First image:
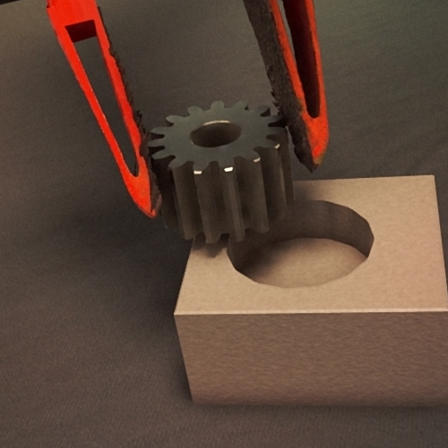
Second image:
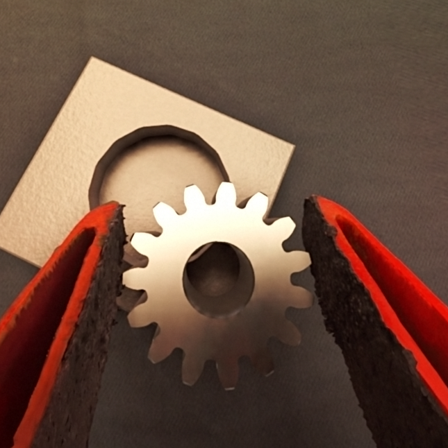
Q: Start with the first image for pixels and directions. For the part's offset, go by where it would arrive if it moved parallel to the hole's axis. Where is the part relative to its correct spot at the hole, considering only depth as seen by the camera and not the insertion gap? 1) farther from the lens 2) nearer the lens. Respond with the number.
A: 1

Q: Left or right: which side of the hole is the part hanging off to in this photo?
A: left
